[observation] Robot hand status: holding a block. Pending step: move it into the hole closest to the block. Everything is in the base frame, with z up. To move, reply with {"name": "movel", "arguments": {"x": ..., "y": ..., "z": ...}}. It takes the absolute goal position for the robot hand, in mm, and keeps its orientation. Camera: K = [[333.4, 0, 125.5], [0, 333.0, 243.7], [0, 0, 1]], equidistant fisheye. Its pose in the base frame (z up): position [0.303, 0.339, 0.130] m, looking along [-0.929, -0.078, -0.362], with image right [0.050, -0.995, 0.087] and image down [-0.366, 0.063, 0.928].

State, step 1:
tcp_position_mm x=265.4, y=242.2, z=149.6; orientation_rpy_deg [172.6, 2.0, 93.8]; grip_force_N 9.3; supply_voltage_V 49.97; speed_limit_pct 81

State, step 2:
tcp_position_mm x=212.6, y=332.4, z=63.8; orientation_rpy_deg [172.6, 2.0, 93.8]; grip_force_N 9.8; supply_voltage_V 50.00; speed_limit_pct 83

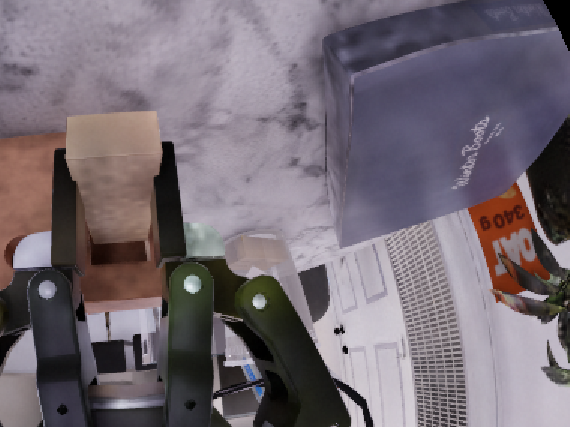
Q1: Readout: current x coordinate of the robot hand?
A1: 212.6
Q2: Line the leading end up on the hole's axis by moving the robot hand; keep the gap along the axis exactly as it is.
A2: {"name": "movel", "arguments": {"x": 212.6, "y": 333.1, "z": 71.2}}
